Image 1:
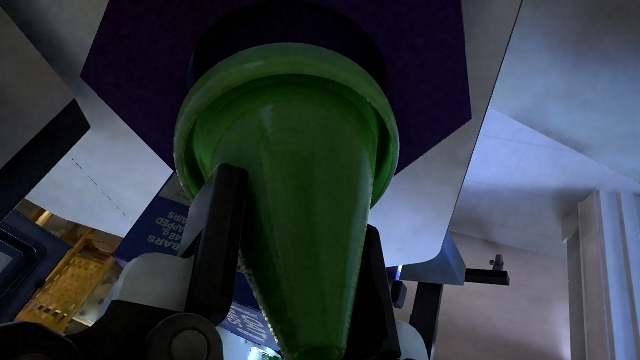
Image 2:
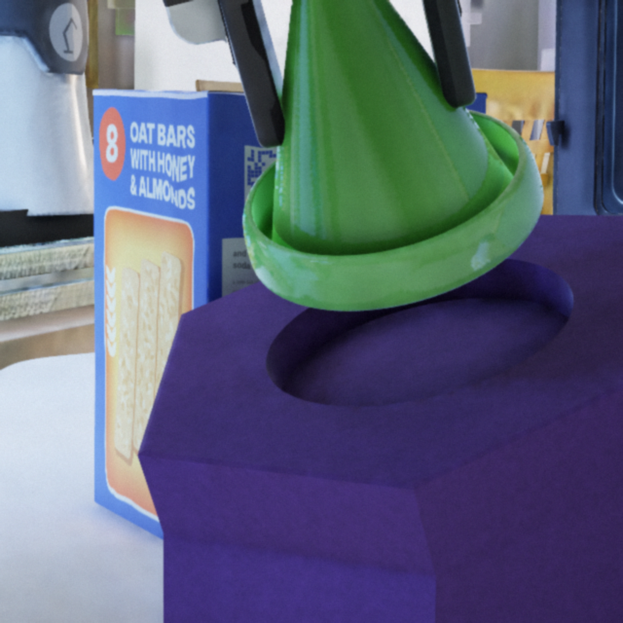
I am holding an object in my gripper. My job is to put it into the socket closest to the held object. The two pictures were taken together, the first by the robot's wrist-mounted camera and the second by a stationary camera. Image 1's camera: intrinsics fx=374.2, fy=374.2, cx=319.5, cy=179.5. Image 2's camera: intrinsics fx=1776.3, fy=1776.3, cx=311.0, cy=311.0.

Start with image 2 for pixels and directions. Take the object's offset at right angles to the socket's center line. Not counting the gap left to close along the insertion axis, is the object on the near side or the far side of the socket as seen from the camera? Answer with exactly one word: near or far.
near

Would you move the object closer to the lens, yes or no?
No

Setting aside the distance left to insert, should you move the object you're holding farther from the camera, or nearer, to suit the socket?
Farther

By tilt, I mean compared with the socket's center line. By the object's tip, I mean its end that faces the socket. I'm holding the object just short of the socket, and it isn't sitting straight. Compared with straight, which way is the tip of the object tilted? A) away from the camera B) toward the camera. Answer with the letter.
A

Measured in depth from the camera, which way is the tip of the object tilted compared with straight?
Away from the camera

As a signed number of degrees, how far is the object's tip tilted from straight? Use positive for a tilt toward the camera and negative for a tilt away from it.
-9.4°

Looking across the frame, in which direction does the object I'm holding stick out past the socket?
To the right.
